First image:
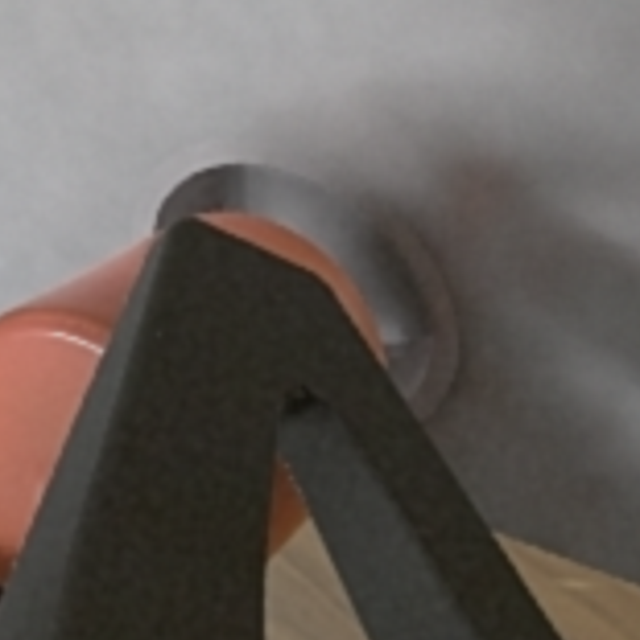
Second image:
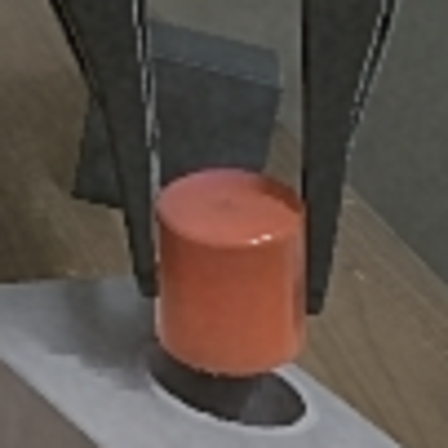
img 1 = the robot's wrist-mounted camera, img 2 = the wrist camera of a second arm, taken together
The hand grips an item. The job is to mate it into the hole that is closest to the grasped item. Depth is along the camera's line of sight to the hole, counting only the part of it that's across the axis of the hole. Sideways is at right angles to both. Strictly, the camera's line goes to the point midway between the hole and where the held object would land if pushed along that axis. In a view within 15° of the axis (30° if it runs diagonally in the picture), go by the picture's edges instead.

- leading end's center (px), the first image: (245, 358)
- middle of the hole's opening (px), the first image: (285, 299)
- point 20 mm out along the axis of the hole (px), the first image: (172, 437)
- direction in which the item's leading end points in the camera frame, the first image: [0.44, -0.26, 0.86]
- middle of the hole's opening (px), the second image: (227, 384)
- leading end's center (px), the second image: (231, 331)
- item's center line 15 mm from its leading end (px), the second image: (231, 256)
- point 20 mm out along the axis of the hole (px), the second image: (254, 282)
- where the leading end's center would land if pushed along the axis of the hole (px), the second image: (217, 381)
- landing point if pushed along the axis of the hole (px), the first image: (297, 294)
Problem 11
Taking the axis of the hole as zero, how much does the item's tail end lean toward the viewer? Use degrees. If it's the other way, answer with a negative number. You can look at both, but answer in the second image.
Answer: 13
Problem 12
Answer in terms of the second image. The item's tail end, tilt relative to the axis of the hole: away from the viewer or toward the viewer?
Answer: toward
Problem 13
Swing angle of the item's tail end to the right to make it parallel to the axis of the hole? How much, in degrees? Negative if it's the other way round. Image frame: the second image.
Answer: 12
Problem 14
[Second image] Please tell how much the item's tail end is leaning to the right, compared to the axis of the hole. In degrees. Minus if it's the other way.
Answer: -12
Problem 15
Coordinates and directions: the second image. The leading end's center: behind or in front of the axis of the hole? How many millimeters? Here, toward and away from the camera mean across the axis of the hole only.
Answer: 0 mm
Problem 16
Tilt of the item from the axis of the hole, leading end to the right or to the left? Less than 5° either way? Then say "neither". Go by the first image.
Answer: right
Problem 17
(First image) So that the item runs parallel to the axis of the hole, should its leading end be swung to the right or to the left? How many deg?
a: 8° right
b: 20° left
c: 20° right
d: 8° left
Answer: d
